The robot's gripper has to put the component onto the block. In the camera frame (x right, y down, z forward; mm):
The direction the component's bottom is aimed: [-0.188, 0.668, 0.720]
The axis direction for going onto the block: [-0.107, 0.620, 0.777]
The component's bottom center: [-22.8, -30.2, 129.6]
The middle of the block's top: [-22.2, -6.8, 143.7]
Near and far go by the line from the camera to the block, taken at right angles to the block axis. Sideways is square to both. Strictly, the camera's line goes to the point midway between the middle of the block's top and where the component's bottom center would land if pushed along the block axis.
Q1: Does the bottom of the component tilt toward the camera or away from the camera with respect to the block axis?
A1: Toward
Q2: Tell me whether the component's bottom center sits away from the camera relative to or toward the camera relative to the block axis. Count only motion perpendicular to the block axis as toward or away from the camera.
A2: Away
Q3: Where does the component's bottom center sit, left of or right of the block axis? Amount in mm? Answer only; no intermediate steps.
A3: Left, 2.1 mm
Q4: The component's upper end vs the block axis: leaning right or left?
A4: Right
